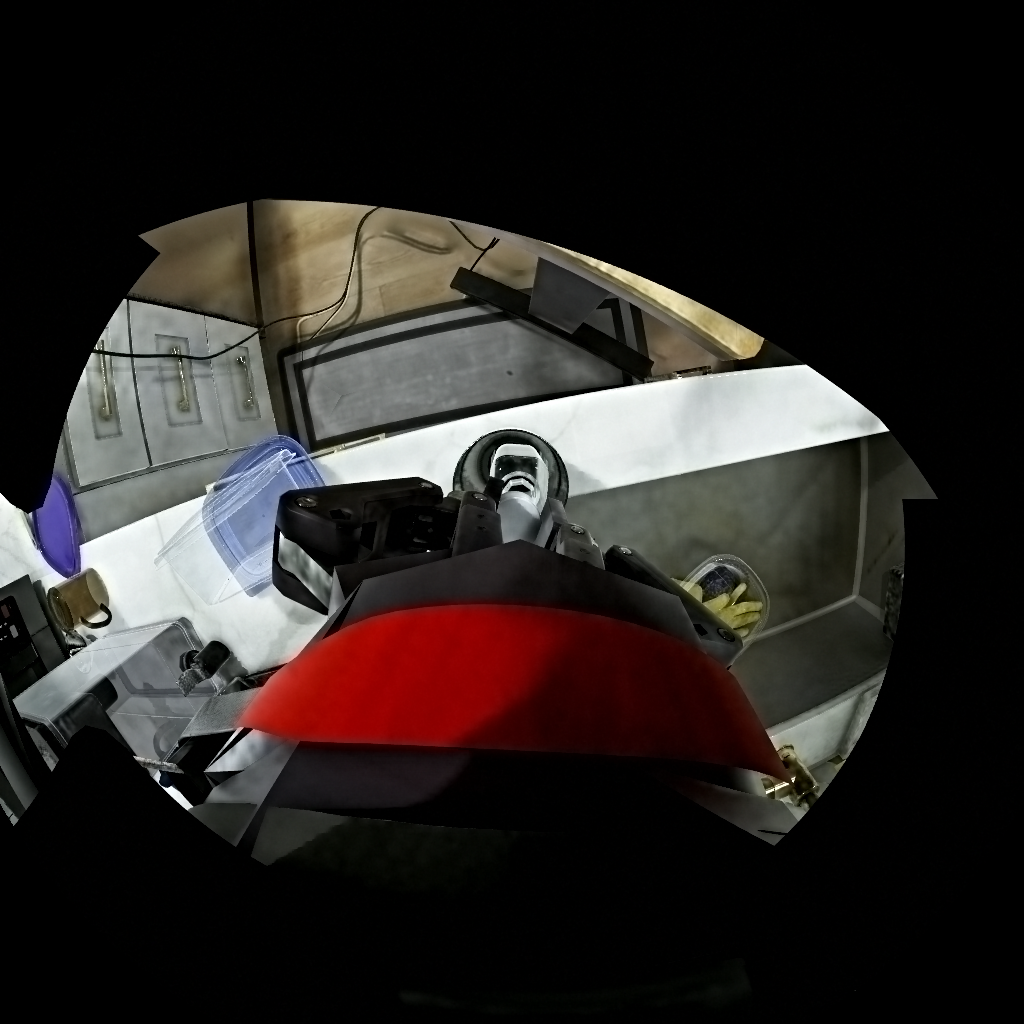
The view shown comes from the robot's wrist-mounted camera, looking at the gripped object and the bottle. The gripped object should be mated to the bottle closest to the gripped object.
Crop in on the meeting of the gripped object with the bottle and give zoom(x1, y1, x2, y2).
zoom(460, 450, 560, 550)
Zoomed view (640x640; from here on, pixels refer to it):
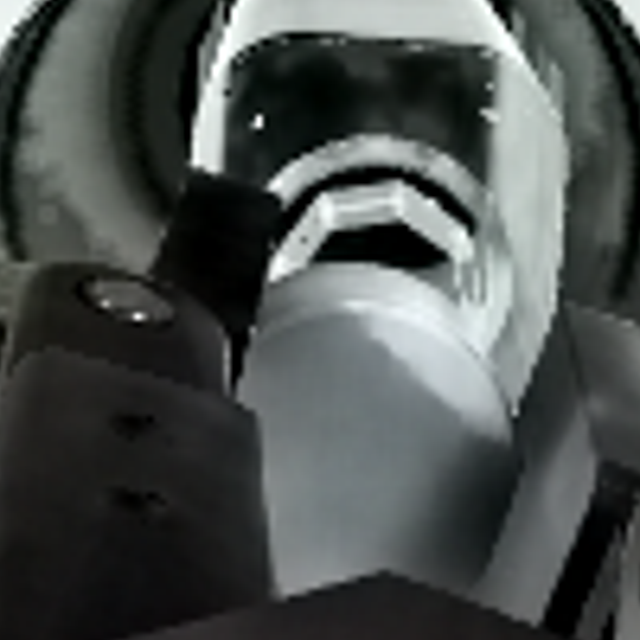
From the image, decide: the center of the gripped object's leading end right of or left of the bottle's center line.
Left
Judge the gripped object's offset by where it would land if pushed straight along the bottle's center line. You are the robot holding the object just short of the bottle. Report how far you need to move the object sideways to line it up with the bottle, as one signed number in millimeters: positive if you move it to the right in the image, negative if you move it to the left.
+3.0 mm
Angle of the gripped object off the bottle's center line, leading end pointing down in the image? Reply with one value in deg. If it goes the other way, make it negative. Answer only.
2
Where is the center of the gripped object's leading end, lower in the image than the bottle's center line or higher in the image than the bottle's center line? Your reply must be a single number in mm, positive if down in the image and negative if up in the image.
2.5
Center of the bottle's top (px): (378, 308)
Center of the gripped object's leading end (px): (346, 415)
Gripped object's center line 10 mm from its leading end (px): (348, 446)
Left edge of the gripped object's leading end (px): (189, 415)
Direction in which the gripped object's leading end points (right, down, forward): [-0.01, -0.21, 0.98]
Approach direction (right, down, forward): [-0.01, -0.25, 0.97]
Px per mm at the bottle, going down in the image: 11.8
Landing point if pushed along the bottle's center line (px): (342, 337)
